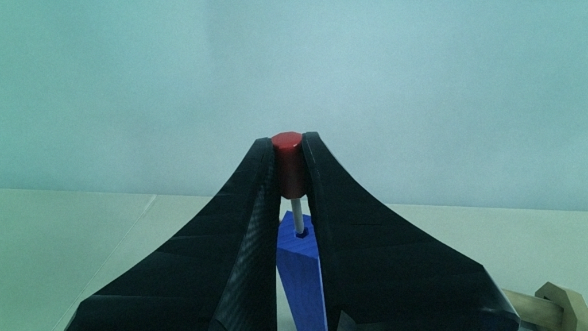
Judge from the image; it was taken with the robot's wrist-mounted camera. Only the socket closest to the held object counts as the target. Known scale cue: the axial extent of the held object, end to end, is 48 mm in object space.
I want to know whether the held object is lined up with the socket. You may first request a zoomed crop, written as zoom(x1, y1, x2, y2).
zoom(250, 180, 350, 280)
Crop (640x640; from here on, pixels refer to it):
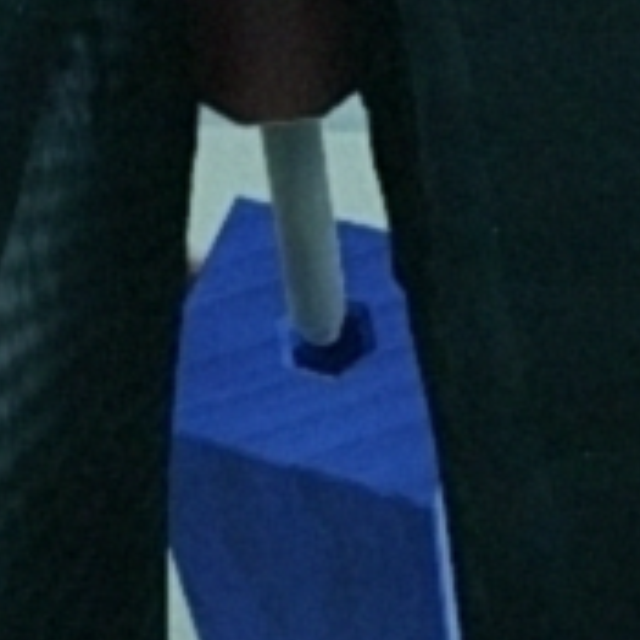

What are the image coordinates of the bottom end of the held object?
(321, 337)

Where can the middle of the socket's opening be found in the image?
(327, 335)

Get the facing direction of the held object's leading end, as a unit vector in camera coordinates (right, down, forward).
[0.12, 0.86, 0.50]

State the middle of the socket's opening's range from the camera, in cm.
12.4 cm

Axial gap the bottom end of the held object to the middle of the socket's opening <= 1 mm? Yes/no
No

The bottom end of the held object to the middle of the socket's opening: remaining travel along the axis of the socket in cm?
0.48 cm

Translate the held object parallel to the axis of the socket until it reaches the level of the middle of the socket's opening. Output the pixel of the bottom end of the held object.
(328, 374)

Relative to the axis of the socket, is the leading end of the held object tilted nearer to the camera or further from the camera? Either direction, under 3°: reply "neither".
Nearer

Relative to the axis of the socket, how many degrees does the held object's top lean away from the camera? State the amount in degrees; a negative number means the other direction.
9

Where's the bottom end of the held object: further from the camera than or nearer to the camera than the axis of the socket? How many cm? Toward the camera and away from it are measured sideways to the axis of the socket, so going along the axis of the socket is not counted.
Nearer, 0.34 cm

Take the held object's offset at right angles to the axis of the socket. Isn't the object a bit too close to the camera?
Yes
